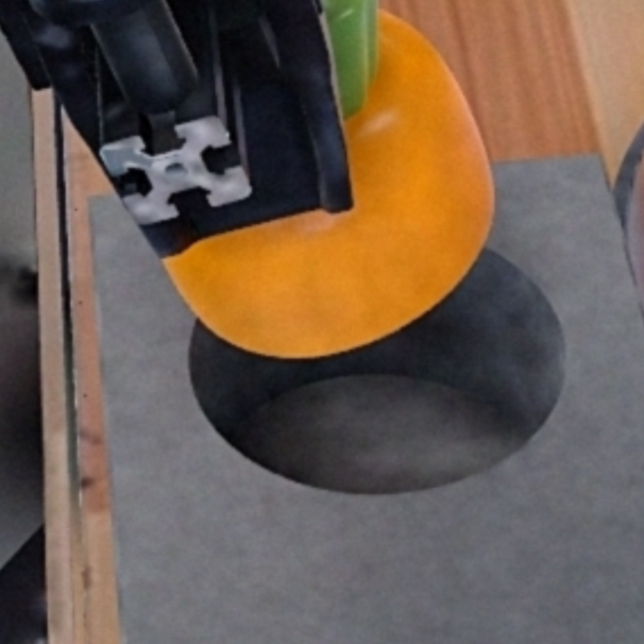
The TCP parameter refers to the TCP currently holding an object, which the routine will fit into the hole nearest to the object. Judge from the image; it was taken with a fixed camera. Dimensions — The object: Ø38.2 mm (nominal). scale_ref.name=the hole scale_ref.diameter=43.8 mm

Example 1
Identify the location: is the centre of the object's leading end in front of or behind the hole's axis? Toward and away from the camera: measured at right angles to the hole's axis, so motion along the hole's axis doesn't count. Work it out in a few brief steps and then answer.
Lower end at (337,231), hole at (377,352)
Gap along the axis ≈ 14.3 mm
Pushed straight in, it lands at (337,319)
Its miss has a component of 33.5 px away from the viewer
Scale that way ≈ 6.22 px/mm
Offset = 33.5 / 6.22 = 5.4 mm
=> behind
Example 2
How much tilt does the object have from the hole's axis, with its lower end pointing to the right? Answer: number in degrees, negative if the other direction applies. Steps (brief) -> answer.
Lower end at (337,231)
10 mm back along its center line: (312,174)
If it were straight, that would be at (336,166)
The difference has a component of 24.4 px to the left
At about 8.97 px/mm, that's 24.4 / 8.97 = 2.7 mm
Its top leans asin(2.7 / 10) = 16° that way, so its lower end points to the right
=> 16
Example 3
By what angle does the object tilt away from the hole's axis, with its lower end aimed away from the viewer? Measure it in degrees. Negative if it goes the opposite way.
5
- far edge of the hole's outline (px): (377,221)
